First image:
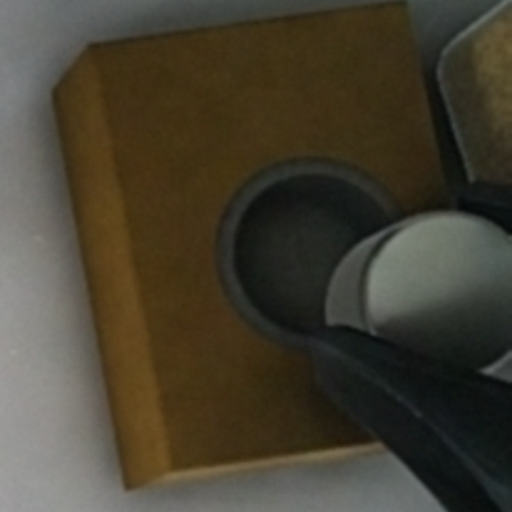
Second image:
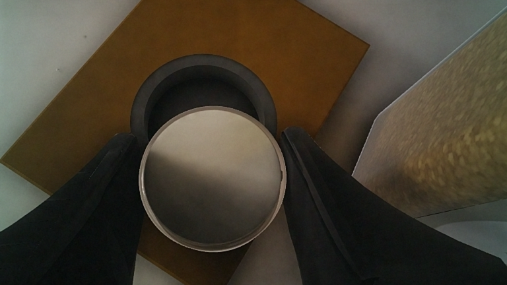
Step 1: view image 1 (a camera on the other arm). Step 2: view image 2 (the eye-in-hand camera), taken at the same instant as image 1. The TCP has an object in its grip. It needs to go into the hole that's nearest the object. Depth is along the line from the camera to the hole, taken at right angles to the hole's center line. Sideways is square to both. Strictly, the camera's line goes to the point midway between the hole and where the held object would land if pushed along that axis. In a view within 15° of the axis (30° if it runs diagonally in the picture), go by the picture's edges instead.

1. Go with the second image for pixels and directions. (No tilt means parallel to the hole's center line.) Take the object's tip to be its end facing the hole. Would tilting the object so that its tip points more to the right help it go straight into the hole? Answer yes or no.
no
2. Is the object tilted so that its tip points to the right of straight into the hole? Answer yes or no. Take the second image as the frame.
yes
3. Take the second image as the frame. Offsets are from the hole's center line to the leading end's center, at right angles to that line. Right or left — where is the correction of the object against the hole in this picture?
Left
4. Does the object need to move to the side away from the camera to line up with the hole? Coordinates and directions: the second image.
Yes
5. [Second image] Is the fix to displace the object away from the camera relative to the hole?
Yes
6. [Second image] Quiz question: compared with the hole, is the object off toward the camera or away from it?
Toward it
